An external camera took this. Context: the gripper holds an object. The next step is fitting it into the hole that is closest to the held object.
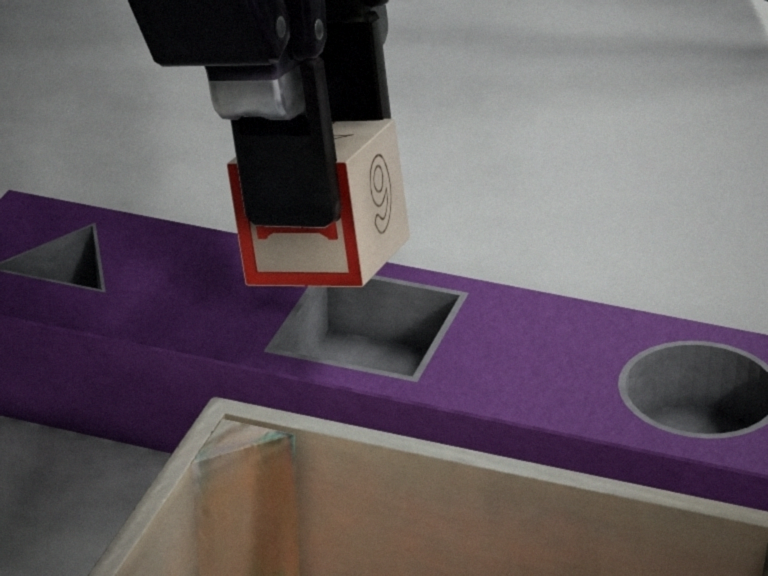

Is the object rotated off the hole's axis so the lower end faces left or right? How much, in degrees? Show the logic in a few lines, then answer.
Lower end at [329, 261]
10 mm back along its center line: [323, 221]
If it were straight, that would be at [328, 224]
The difference has a component of 5.5 px left
At about 4.38 px/mm, that's 5.5 / 4.38 = 1.3 mm
Its top leans asin(1.3 / 10) = 7° that way, so its lower end points right
=> 7 degrees right
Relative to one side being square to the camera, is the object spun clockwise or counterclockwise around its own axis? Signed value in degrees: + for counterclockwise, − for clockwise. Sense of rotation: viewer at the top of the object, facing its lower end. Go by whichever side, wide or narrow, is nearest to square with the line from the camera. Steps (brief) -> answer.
Across its lower end, its midline runs from [272, 260] to [387, 262]
Square to the camera, that would run from [267, 270] to [391, 252]
So it's rolled about 25° clockwise
=> -25
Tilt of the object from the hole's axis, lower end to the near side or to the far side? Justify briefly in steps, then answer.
If it were straight, the object would be seen about 57° from end-on
It's seen about 70° from end-on
Its top leans 70 - 57 = 13° to the far side, so its lower end points to the near side
=> Near side
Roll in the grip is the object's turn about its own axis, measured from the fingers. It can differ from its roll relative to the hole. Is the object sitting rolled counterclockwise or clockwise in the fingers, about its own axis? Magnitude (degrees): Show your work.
Across its lower end, its midline runs from [272, 260] to [387, 262]
Square in the fingers, that would run from [272, 261] to [387, 262]
So it's rolled about 1° clockwise
=> 1 degree clockwise
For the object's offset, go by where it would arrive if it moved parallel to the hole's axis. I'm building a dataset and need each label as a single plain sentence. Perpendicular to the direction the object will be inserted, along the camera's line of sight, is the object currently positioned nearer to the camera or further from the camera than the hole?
It is positioned nearer to the camera.
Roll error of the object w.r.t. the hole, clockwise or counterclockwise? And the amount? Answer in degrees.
1 degree clockwise
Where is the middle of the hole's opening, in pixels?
[368, 321]
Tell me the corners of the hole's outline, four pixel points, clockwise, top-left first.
[327, 269], [460, 295], [412, 377], [273, 348]
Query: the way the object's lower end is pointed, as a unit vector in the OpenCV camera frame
[0.13, 0.92, 0.36]
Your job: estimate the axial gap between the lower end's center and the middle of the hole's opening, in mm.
18.0
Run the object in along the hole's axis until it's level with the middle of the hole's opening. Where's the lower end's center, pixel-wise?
[330, 325]
